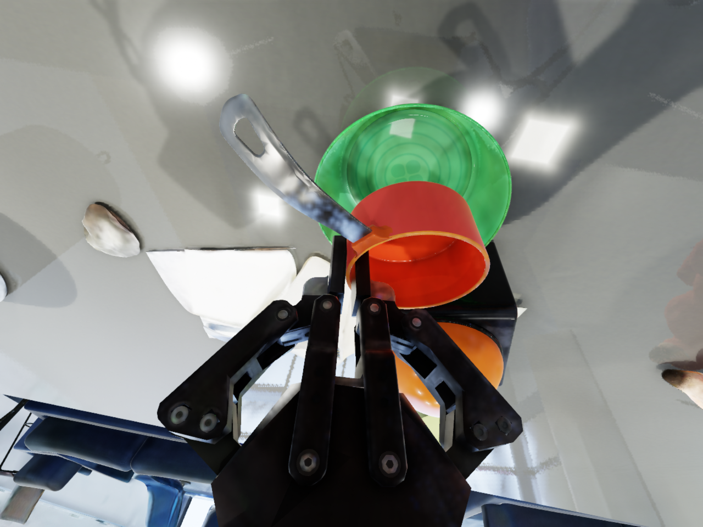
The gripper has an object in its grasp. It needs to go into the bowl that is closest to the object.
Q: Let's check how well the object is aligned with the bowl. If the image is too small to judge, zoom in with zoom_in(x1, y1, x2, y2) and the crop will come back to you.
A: zoom_in(180, 0, 530, 350)
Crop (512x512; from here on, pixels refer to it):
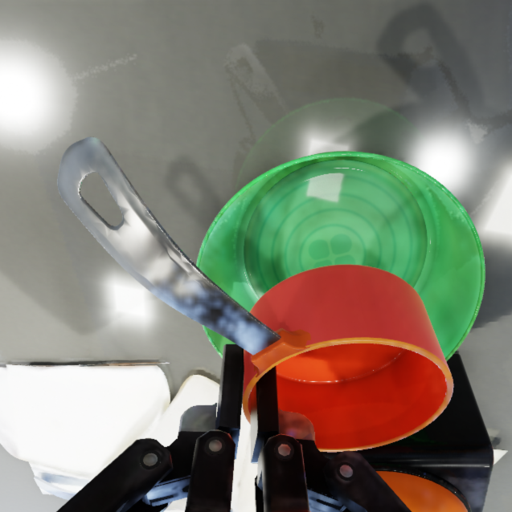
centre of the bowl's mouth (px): (330, 305)
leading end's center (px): (327, 327)
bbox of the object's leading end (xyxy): [244, 261, 416, 375]
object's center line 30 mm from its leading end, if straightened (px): (326, 376)
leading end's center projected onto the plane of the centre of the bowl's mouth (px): (328, 307)
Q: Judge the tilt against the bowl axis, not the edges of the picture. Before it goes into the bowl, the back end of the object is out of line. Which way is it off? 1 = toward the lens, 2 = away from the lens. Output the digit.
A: 2
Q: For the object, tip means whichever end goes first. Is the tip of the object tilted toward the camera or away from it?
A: toward
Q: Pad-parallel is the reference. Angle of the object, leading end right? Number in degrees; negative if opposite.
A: -2
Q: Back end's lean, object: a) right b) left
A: a
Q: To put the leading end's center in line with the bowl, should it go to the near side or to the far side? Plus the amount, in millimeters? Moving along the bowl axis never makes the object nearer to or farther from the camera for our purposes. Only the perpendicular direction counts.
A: near side, 1 mm
